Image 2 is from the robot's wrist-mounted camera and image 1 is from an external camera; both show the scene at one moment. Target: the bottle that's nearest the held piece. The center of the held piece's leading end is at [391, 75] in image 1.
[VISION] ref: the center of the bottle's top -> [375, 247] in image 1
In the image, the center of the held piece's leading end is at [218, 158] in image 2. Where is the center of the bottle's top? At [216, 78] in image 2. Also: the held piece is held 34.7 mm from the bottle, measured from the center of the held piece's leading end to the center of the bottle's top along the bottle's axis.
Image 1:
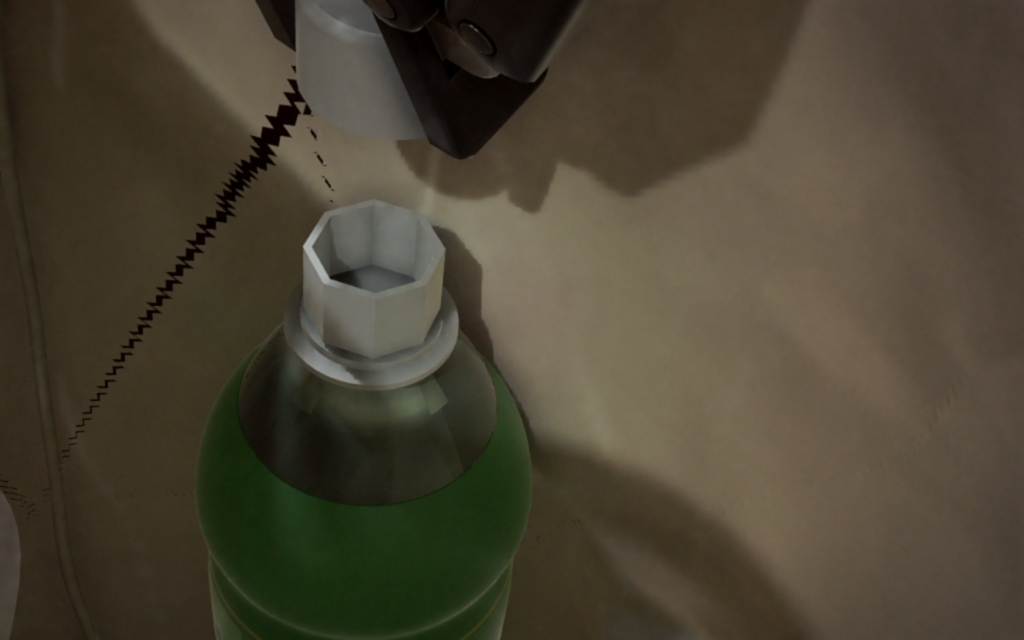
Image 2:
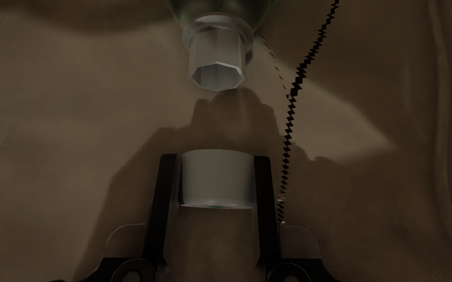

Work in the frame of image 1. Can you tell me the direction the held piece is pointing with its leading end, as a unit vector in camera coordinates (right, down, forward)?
[-0.10, 0.65, 0.75]

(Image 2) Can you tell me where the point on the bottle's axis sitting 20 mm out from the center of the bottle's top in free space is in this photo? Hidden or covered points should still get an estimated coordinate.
[215, 121]

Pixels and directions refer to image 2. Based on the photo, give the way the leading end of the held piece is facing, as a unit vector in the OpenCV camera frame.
[0.04, -0.95, 0.30]

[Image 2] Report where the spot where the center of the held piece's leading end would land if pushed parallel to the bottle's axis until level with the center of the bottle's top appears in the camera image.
[220, 82]

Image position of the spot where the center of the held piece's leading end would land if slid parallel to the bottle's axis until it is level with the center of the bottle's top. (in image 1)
[383, 231]

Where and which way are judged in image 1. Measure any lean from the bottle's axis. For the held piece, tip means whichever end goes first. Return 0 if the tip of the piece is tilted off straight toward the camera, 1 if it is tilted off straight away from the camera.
1

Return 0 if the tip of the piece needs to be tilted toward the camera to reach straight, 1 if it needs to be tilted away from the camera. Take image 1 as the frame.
0

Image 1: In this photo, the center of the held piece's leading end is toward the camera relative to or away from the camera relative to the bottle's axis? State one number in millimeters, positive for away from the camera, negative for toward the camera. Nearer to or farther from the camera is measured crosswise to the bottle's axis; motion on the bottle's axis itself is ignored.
4

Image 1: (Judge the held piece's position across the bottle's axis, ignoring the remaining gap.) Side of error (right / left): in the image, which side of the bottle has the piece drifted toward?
Right
